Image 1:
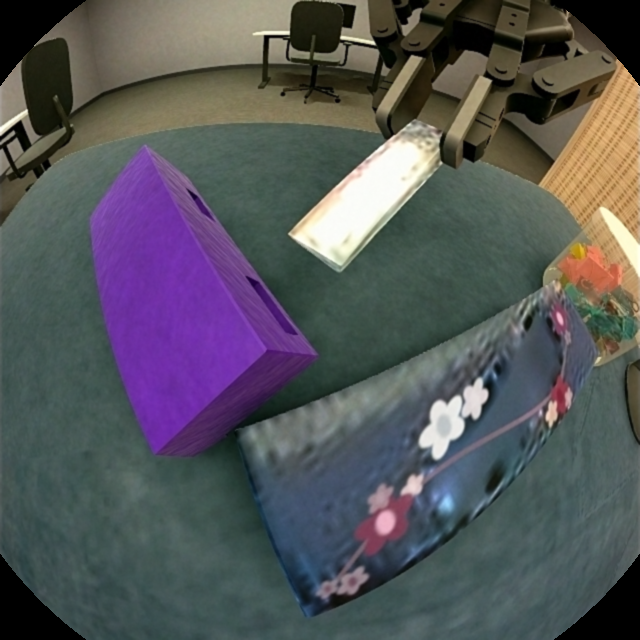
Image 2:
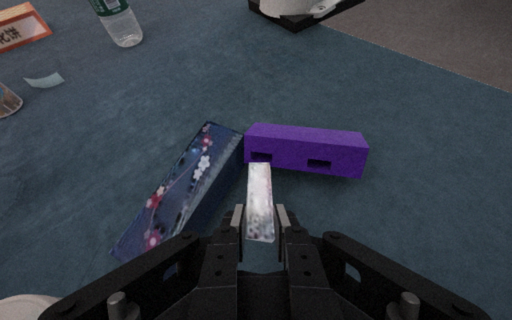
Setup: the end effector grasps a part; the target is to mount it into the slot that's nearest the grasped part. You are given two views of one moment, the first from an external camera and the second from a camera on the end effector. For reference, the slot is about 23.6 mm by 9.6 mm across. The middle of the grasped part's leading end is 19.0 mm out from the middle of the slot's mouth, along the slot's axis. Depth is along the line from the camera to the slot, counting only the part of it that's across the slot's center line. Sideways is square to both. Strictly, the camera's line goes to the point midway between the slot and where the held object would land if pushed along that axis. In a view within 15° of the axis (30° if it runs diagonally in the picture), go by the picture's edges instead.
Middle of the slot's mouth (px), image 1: (270, 304)
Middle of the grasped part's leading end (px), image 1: (313, 255)
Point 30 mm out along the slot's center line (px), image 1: (347, 235)
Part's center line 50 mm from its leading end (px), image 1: (401, 165)
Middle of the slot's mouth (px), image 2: (261, 156)
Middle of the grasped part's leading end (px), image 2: (259, 165)
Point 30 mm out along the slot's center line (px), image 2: (254, 170)
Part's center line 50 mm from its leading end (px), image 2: (259, 206)
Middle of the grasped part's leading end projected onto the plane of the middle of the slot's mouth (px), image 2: (263, 157)
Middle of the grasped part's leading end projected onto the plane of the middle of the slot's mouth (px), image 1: (266, 298)
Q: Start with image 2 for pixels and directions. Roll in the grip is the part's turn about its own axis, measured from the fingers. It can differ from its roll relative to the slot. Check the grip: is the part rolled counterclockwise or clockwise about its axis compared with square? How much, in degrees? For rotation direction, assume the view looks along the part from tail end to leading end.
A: Counterclockwise, 1 deg
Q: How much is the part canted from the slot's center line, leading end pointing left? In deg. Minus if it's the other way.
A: +18
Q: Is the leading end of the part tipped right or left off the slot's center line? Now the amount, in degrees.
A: Left, 18 deg
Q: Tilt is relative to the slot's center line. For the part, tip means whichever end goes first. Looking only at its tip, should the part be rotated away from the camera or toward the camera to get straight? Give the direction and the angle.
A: Away from the camera, 7°
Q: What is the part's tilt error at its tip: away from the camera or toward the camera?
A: The tip is off by 7° toward the camera.
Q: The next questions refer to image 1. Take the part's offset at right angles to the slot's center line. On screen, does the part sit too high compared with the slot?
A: Yes
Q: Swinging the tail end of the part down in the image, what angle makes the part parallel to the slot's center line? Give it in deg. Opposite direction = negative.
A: +5
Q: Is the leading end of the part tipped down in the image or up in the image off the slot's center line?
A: Down
